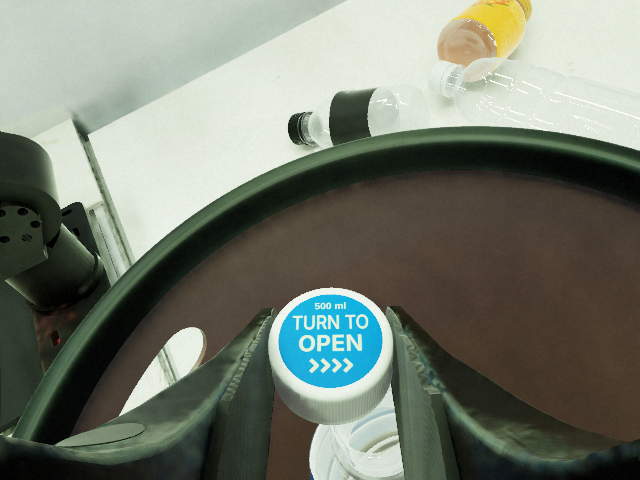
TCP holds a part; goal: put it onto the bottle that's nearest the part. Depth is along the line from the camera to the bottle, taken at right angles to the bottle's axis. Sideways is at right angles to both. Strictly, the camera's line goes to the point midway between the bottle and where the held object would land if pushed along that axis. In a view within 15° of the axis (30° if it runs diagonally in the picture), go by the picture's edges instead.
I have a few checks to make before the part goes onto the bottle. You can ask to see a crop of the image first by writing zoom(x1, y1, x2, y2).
zoom(160, 210, 430, 480)
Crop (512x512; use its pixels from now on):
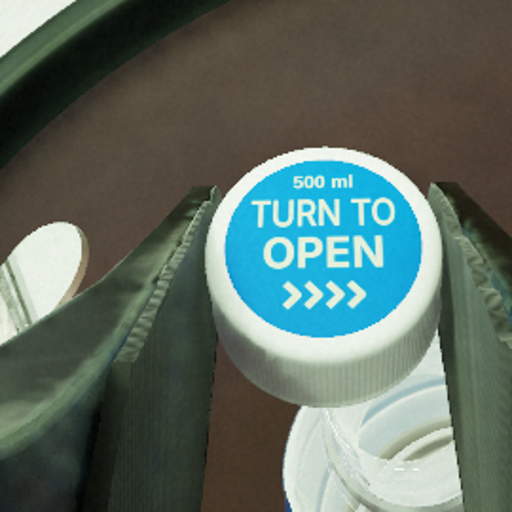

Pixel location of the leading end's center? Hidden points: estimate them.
x=326, y=295

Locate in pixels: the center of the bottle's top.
x=401, y=384

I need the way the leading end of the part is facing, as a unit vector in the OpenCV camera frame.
[0.05, 0.62, 0.78]

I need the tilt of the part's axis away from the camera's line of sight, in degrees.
25 degrees

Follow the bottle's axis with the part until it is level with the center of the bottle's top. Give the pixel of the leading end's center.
x=356, y=353

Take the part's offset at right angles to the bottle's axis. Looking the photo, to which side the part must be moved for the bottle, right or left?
Right

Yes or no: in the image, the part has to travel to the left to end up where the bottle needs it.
No

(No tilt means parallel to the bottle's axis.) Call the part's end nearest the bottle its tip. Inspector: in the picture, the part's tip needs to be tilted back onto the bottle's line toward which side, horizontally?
Right

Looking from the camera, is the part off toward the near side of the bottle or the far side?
Far side

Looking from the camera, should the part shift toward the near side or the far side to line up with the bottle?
Near side
